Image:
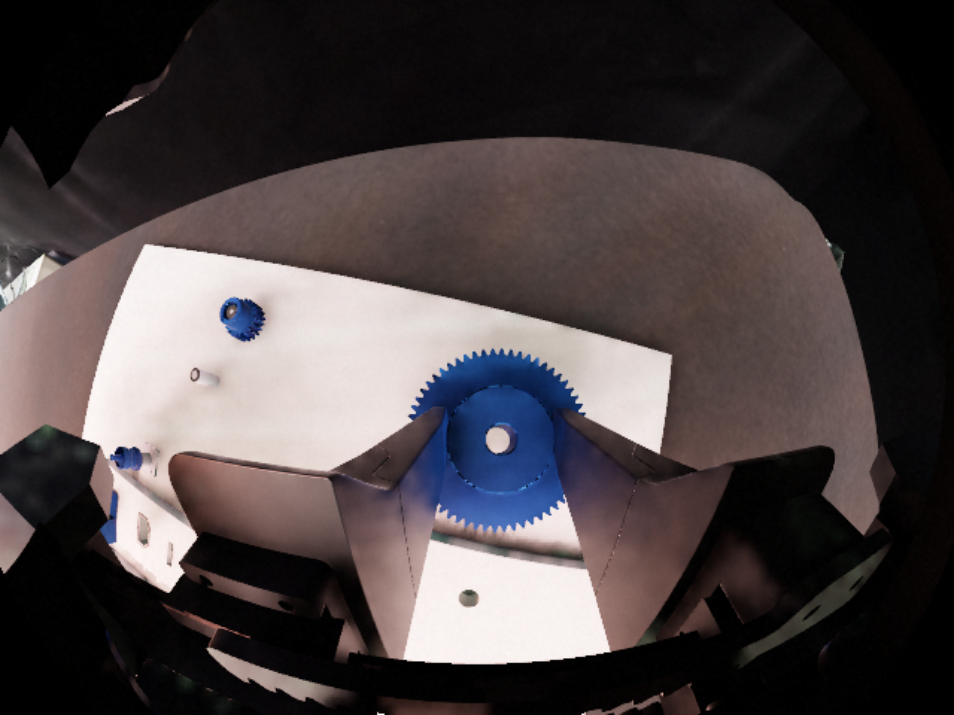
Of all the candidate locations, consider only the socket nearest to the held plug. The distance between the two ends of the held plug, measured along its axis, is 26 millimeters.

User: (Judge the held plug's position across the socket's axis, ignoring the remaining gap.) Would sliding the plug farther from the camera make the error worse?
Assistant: Yes
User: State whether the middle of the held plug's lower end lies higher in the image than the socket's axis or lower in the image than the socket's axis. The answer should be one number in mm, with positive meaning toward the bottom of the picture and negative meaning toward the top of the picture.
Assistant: -3.9
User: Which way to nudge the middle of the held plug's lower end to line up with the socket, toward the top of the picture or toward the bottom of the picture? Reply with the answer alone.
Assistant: Down
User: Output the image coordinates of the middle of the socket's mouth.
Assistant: [143, 531]
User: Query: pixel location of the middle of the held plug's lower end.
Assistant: [113, 529]
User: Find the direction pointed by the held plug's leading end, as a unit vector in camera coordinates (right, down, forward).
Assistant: [-0.01, 0.17, 0.99]
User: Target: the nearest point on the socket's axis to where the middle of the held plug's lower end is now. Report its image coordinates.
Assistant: [118, 535]
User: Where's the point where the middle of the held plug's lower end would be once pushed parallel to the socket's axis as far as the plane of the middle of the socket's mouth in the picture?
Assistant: [137, 526]
